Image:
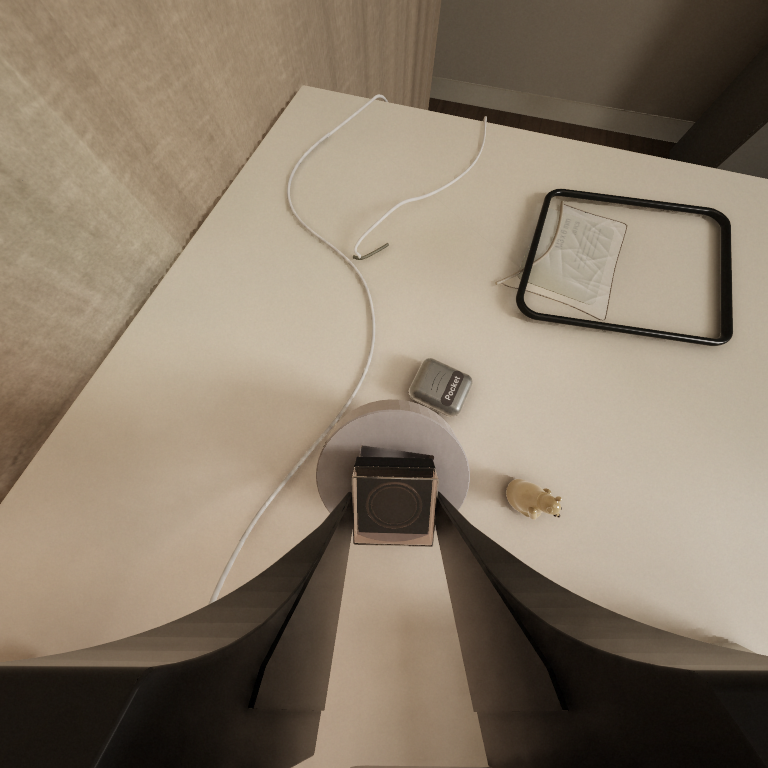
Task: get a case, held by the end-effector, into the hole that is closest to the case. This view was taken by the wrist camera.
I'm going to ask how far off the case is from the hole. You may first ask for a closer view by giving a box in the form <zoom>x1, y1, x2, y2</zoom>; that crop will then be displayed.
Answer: <zoom>290, 380, 450, 540</zoom>
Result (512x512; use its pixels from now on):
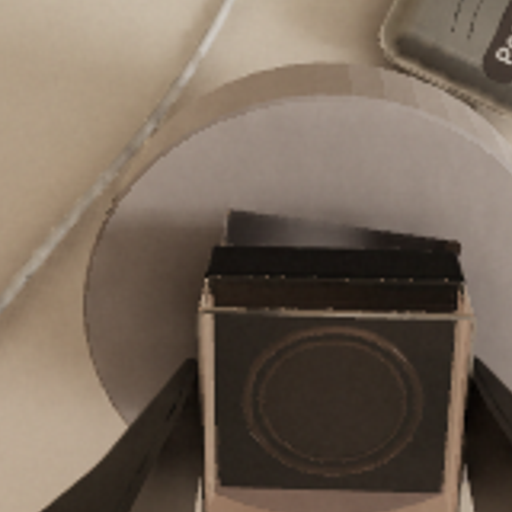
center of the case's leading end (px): [331, 348]
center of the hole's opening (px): [327, 325]
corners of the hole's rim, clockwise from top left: [227, 208], [464, 242], [420, 433], [200, 403]
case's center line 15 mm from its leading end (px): [332, 412]
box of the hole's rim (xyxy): [200, 208, 464, 433]
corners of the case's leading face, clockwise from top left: [211, 242], [457, 248], [441, 446], [215, 440]
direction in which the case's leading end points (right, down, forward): [0.02, -0.28, 0.96]
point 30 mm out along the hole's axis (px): [330, 454]

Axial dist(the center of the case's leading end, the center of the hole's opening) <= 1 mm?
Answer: no
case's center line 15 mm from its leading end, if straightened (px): [332, 412]
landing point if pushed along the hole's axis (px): [330, 315]

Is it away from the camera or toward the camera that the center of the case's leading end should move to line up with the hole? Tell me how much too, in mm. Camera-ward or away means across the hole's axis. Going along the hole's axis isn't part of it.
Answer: away, 2 mm

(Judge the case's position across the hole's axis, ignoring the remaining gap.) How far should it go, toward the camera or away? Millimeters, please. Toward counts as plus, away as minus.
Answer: -2 mm

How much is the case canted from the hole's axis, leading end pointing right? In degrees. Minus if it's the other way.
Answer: 0

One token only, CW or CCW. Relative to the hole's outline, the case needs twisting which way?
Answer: CW

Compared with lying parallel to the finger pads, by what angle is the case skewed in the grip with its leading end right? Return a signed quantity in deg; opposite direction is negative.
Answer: 1

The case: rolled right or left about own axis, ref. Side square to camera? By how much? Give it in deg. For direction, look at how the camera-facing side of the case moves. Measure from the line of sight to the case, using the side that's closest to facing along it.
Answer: right, 3°
